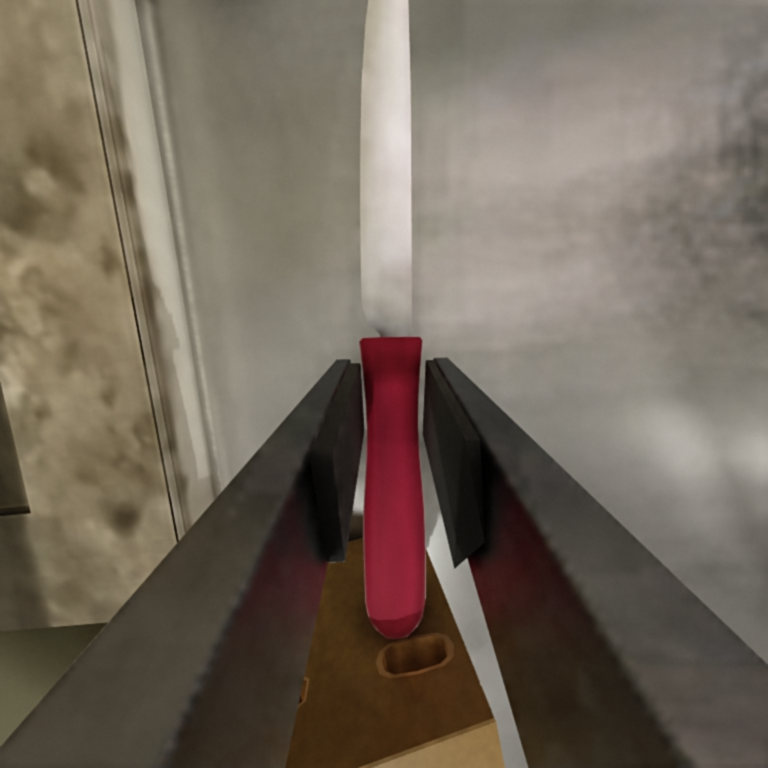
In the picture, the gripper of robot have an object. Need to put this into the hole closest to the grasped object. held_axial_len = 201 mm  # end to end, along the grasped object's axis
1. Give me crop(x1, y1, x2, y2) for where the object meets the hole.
crop(220, 430, 550, 760)
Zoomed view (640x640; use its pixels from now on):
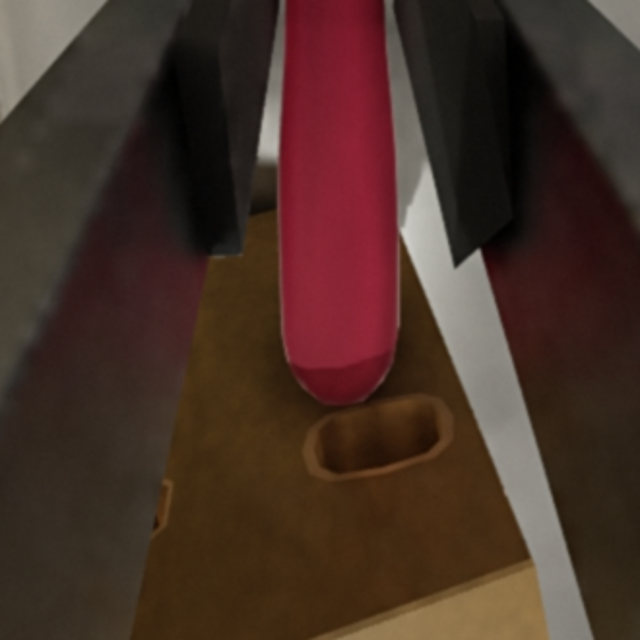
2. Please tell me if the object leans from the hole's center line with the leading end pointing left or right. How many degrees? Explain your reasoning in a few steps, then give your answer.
Leading end at [341, 392]
50 mm back along its center line: [338, 133]
If it were straight, that would be at [284, 125]
The difference has a component of 50.9 px right
At about 6.05 px/mm, that's 50.9 / 6.05 = 8.4 mm
Its tail end leans asin(8.4 / 50) = 10° that way, so its leading end points left
Final answer: 10 degrees left
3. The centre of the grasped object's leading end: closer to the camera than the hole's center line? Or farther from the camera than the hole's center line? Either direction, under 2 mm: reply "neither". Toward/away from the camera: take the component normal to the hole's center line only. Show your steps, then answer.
Leading end at [341, 392], hole at [378, 434]
Gap along the axis ≈ 4.0 mm
Pushed straight in, it lands at [346, 412]
Its miss has a component of 31.7 px farther from the camera
Scale that way ≈ 6.35 px/mm
Offset = 31.7 / 6.35 = 5.0 mm
Final answer: farther
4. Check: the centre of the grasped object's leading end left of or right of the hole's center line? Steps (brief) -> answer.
Leading end at [341, 392], hole at [378, 434]
Gap along the axis ≈ 4.0 mm
Pushed straight in, it lands at [346, 412]
Its miss has a component of 27.0 px left
Scale that way ≈ 5.85 px/mm
Offset = 27.0 / 5.85 = 4.6 mm
Final answer: left
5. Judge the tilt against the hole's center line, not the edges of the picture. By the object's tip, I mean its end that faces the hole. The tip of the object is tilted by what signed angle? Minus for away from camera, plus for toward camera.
-6°
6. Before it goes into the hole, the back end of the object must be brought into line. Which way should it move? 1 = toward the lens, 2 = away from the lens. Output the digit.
2
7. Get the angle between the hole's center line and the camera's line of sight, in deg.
39
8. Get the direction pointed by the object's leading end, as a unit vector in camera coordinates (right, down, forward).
[0.02, 0.99, 0.15]
